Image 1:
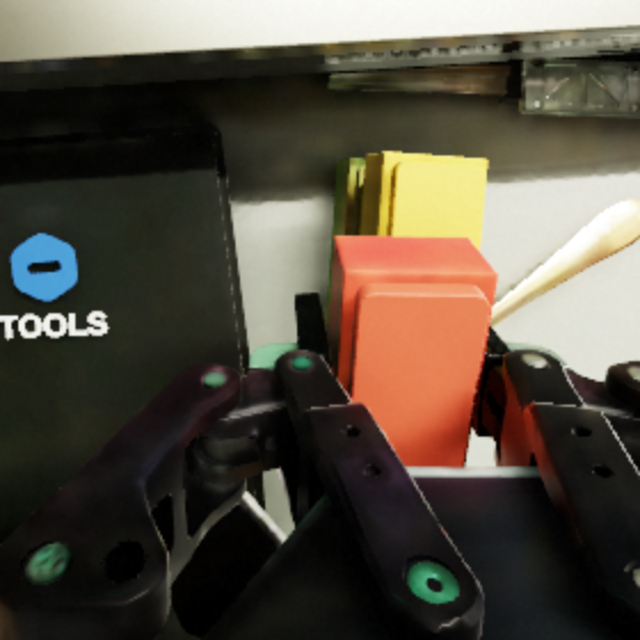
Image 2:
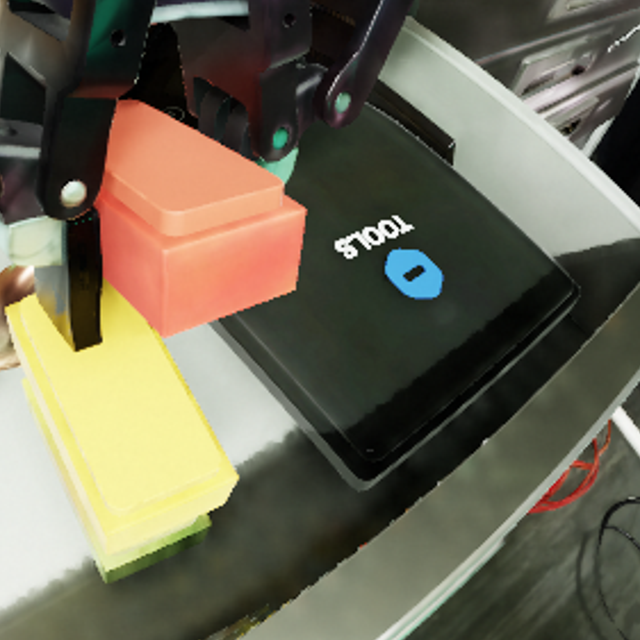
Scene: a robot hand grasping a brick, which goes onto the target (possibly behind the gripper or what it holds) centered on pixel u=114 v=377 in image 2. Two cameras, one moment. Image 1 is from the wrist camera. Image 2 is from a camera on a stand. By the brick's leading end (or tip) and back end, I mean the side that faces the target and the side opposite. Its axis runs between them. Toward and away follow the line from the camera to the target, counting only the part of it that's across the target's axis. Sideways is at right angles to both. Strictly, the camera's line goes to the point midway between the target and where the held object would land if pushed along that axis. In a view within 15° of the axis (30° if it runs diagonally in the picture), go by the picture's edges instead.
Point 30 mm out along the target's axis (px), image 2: (116, 300)
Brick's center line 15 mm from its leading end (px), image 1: (402, 386)
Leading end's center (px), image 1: (389, 348)
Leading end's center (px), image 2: (149, 241)
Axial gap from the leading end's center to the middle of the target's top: 16.8 mm
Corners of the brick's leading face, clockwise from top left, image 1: (334, 234), (469, 236), (437, 447), (321, 444)
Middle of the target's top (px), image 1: (434, 264)
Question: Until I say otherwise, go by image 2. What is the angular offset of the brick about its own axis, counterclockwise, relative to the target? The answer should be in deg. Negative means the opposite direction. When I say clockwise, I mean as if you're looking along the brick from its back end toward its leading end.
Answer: 4
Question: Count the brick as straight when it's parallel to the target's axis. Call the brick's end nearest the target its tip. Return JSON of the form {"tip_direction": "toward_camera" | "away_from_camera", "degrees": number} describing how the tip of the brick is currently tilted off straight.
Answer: {"tip_direction": "toward_camera", "degrees": 19}
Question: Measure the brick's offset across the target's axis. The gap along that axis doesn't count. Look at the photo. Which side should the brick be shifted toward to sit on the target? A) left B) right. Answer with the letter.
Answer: A
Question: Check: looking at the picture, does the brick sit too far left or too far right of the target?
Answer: Too far right
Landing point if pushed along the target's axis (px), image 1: (370, 331)
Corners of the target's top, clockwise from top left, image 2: (13, 299), (116, 263), (229, 465), (111, 516)
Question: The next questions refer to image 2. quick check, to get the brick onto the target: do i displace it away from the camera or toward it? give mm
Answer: toward the camera, 26.2 mm
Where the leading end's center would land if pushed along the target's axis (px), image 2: (146, 285)
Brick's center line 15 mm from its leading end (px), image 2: (149, 181)
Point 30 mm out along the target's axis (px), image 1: (486, 283)
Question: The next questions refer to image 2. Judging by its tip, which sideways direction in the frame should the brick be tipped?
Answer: Left
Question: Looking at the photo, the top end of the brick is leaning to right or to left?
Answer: left
